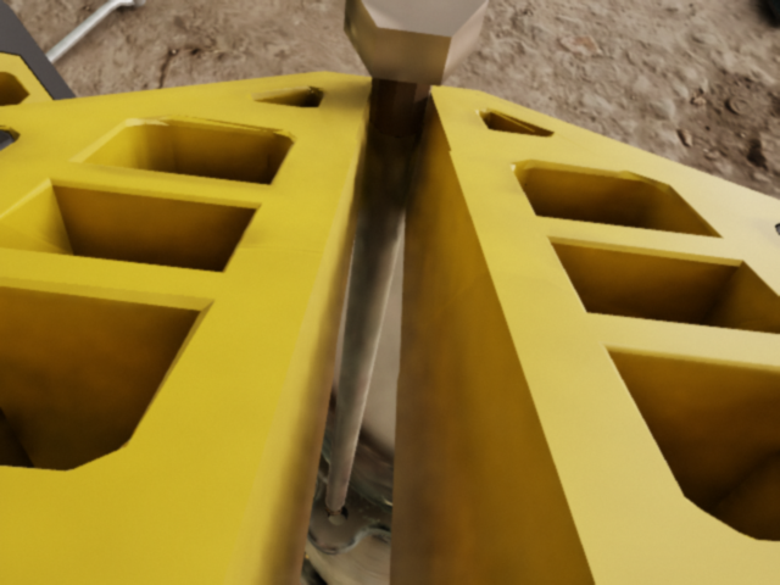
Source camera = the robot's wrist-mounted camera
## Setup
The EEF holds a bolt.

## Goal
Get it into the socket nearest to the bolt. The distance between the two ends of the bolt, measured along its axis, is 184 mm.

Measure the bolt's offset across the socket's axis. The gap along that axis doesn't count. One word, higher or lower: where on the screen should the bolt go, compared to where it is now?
lower
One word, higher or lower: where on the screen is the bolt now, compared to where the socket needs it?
higher
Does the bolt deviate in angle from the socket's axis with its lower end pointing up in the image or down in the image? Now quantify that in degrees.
up, 2 deg
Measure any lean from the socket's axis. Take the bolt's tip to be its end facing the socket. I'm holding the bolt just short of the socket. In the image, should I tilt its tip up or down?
Down
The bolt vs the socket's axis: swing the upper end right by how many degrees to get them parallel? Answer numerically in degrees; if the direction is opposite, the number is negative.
-1
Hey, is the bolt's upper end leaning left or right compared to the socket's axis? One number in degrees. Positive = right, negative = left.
1
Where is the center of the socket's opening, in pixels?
(337, 514)
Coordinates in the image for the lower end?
(333, 507)
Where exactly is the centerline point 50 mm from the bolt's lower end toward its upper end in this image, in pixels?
(341, 462)
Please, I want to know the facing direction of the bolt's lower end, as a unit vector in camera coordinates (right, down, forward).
[-0.10, 0.47, 0.88]
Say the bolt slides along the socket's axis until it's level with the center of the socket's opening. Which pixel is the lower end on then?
(333, 507)
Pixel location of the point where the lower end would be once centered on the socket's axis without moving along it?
(338, 514)
